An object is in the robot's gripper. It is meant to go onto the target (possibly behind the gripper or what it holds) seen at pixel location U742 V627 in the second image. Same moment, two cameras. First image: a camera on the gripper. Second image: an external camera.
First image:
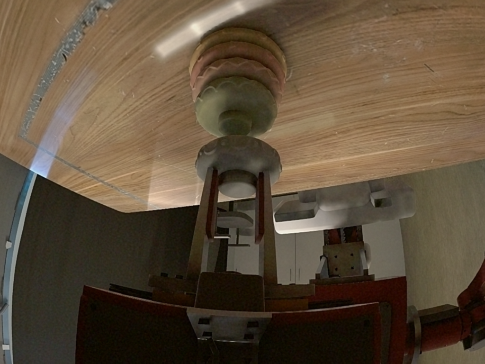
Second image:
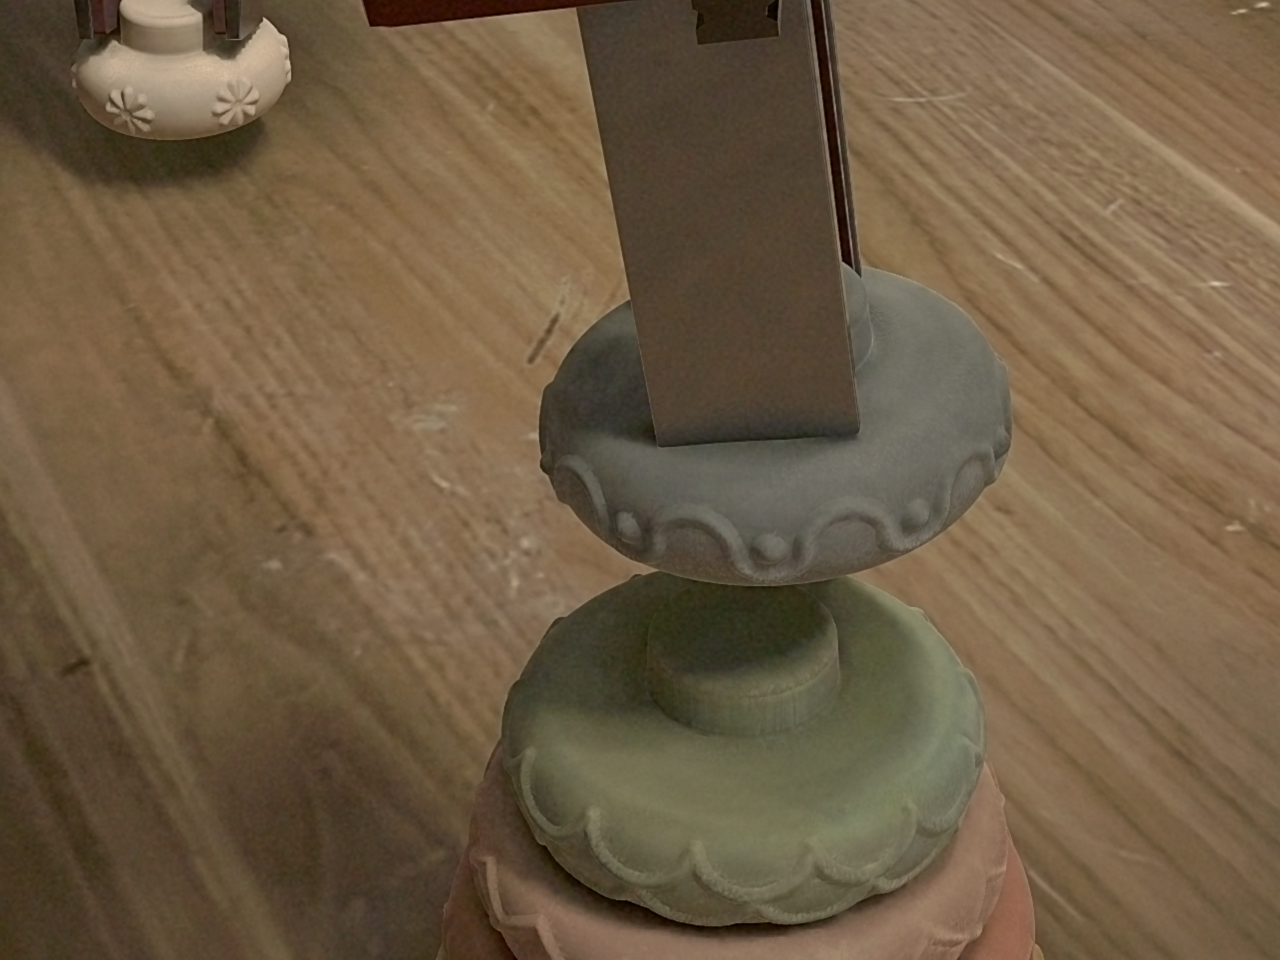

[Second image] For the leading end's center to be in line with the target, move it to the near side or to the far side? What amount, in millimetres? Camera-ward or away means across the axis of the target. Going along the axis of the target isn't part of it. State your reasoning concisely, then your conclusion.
The second image: leading end at (779, 468), target at (742, 627)
The first image: leading end at (239, 158), target at (234, 129)
Let g be the gap along the axis, d the offset away from the second image's camera, and s the offset to the right in the second image
s ≈ 4.9 mm
In the second image it looks 20.8 mm out along the axis: 0.79 g + 0.62 d - 0.01 s = 20.8
In the first image it looks 5.4 mm across the axis (right is positive): 1.0 d + 0.08 s = 5.4
Solving: g = 22.5 mm, d = 5.0 mm
So: near side, 5.0 mm

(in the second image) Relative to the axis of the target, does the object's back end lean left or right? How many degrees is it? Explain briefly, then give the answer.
Leading end at (779, 468)
10 mm back along its center line: (773, 404)
If it were straight, that would be at (779, 405)
The difference has a component of 5.4 px left
At about 7.73 px/mm, that's 5.4 / 7.73 = 0.7 mm
Its back end leans asin(0.7 / 10) = 4° that way, so its leading end points right
So: left, 4°

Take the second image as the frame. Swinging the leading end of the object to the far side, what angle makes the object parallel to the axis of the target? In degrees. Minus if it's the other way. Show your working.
Leading end at (779, 468)
10 mm back along its center line: (773, 404)
If it were straight, that would be at (779, 405)
The difference has a component of 0.2 px to the far side
At about 4.23 px/mm, that's 0.2 / 4.23 = 0.0 mm
Its back end leans asin(0.0 / 10) = 0° that way
So: 0

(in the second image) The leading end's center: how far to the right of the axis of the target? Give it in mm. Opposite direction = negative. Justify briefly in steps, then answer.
Leading end at (779, 468), target at (742, 627)
Gap along the axis ≈ 22.6 mm
Pushed straight on, it lands at (778, 604)
Its miss has a component of 36.4 px right
Scale that way ≈ 7.36 px/mm
Offset = 36.4 / 7.36 = 4.9 mm
So: +4.9

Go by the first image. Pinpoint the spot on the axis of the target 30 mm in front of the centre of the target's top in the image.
(231, 163)

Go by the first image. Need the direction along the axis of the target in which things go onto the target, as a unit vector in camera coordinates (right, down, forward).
[0.05, -0.91, 0.42]

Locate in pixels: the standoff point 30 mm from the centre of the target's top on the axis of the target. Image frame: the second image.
(741, 443)

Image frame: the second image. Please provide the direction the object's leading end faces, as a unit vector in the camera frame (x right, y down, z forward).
[0.10, 0.82, 0.56]

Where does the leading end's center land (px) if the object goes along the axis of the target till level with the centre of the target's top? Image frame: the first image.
(240, 133)

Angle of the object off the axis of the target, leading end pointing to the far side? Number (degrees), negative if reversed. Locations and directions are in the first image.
+4
